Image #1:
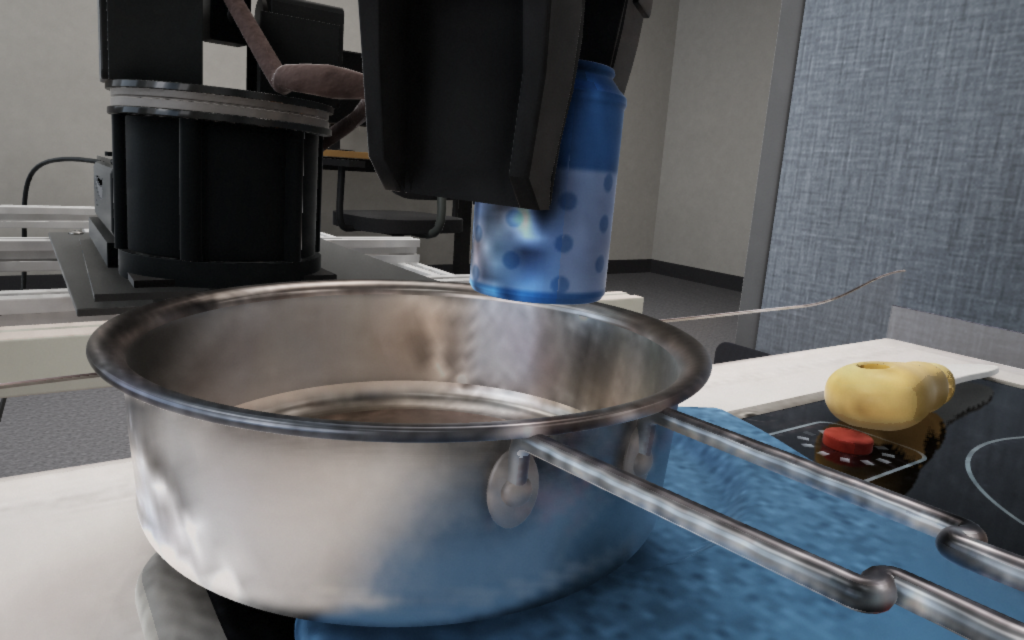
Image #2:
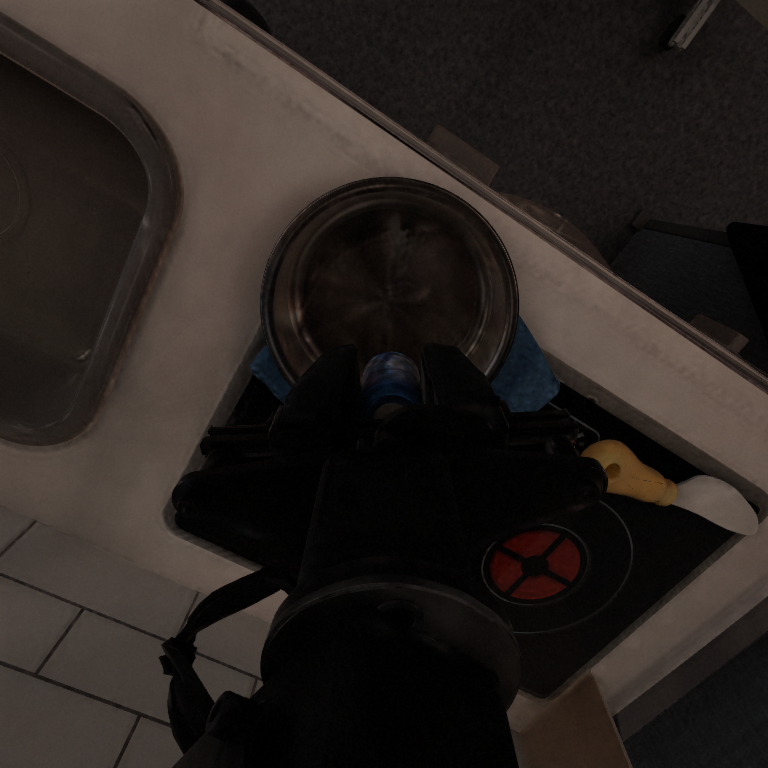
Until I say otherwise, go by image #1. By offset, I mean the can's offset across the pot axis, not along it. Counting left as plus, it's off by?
-19.7 mm

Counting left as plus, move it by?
19.7 mm

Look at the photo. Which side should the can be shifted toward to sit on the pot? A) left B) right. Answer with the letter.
A

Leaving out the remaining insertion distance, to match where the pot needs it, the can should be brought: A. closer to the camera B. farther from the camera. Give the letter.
B
